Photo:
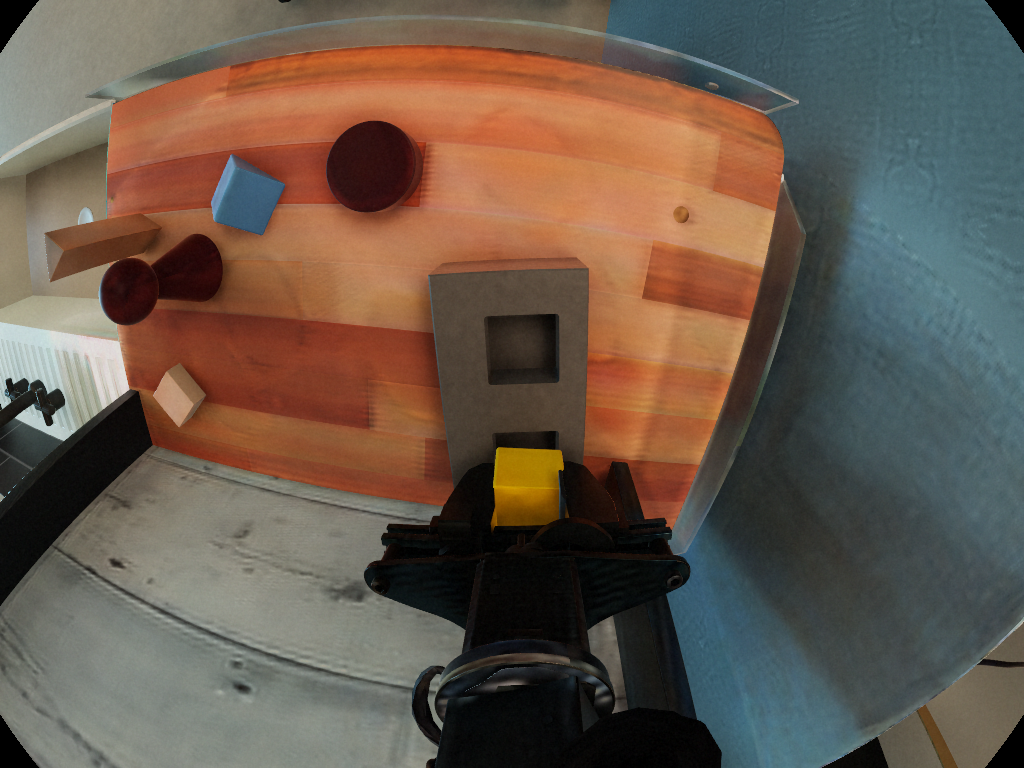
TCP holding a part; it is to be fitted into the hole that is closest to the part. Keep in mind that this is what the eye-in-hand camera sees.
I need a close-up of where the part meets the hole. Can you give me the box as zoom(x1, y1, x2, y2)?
zoom(460, 410, 600, 550)
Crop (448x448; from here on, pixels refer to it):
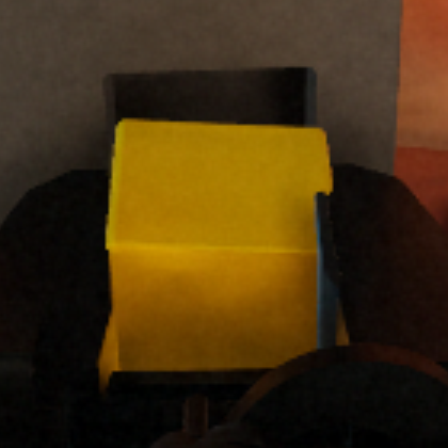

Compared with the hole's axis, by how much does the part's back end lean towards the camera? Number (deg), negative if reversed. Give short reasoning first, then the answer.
Leading end at (215, 204)
20 mm back along its center line: (216, 296)
If it were straight, that would be at (218, 295)
The difference has a component of 0.8 px away from the camera
At about 5.87 px/mm, that's 0.8 / 5.87 = 0.1 mm
Its back end leans asin(0.1 / 20) = 0° that way
Answer: 0

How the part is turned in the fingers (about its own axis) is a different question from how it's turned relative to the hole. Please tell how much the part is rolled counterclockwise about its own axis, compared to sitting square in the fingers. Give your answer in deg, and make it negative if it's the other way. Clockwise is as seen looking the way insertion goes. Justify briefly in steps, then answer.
Across its leading end, its midline runs from (114, 199) to (315, 207)
Square in the fingers, that would run from (114, 206) to (315, 200)
So it's rolled about 5° clockwise
Answer: -5

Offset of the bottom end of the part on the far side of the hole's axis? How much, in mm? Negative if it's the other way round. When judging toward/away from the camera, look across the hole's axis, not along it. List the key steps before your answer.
Leading end at (215, 204), hole at (212, 158)
Gap along the axis ≈ 5.0 mm
Pushed straight in, it lands at (214, 183)
Its miss has a component of 24.9 px away from the camera
Scale that way ≈ 5.7 px/mm
Offset = 24.9 / 5.7 = 4.4 mm
Answer: +4.4

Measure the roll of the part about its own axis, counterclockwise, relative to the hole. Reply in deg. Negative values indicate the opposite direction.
-5

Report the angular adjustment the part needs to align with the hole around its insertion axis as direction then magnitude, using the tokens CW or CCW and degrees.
CCW 5

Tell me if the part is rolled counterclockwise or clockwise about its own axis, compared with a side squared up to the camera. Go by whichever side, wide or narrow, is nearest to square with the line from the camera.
clockwise
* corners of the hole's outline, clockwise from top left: (102, 73), (316, 66), (313, 235), (115, 242)
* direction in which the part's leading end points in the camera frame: [0.02, -0.42, 0.91]
